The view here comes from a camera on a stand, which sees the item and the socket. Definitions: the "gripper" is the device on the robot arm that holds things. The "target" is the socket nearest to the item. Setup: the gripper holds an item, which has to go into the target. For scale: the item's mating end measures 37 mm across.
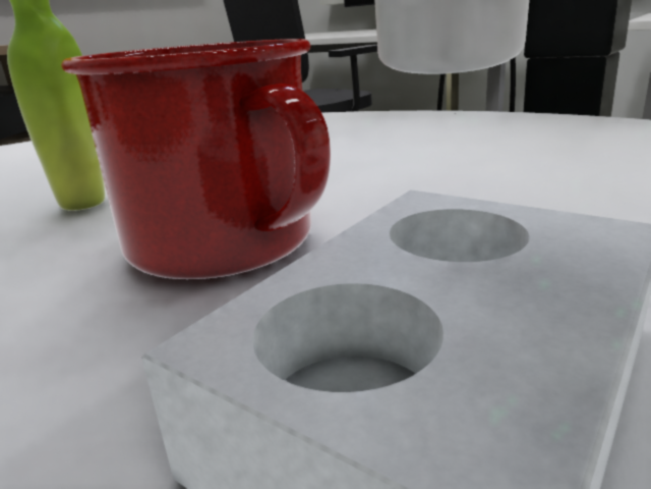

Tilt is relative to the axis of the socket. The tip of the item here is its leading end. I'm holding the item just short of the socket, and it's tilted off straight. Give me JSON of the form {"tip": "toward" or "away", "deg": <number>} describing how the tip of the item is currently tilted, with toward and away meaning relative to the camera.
{"tip": "away", "deg": 9}
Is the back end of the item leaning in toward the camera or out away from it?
toward
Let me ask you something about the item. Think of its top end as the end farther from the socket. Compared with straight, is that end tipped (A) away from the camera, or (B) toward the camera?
B
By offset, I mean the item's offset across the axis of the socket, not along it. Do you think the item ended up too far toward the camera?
No
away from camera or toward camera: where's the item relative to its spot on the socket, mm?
away from camera, 10.2 mm
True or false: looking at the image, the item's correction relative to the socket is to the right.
True
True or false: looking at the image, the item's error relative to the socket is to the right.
False
